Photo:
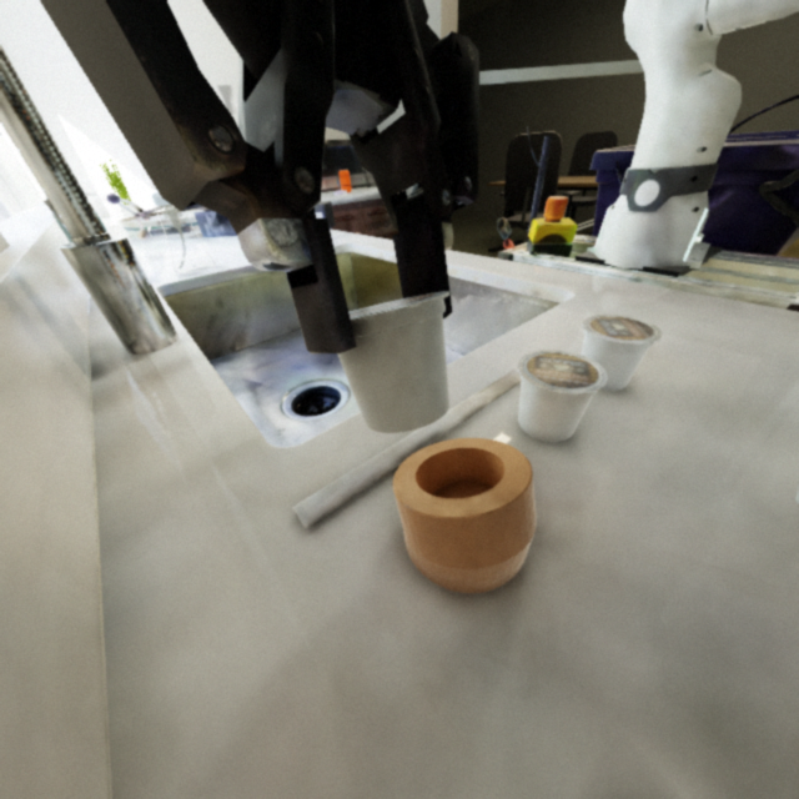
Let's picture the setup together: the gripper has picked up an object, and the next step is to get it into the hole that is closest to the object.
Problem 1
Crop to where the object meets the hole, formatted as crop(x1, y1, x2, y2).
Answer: crop(280, 250, 610, 580)
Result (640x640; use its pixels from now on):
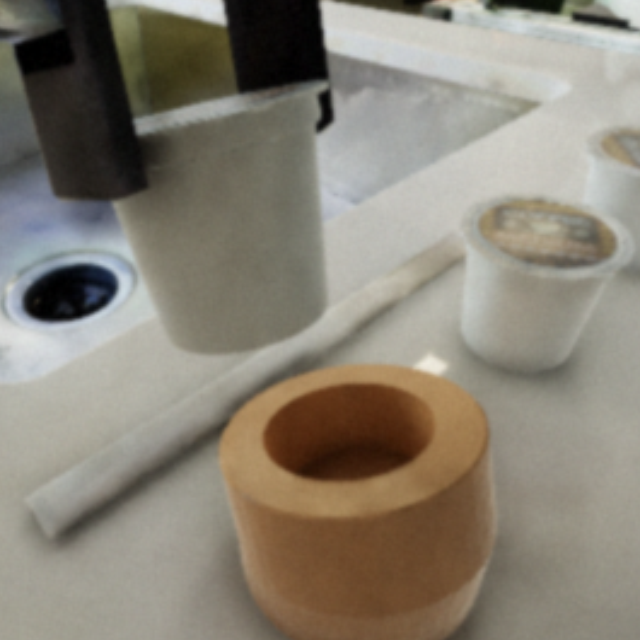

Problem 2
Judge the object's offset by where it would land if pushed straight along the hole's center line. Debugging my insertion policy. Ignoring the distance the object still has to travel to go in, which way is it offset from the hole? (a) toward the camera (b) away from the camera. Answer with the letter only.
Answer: a

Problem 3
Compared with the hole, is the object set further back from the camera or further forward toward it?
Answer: Further forward
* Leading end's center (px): (246, 317)
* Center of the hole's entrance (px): (346, 426)
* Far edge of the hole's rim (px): (334, 385)
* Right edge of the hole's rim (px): (432, 411)
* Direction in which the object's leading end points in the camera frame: [0.22, 0.92, 0.34]
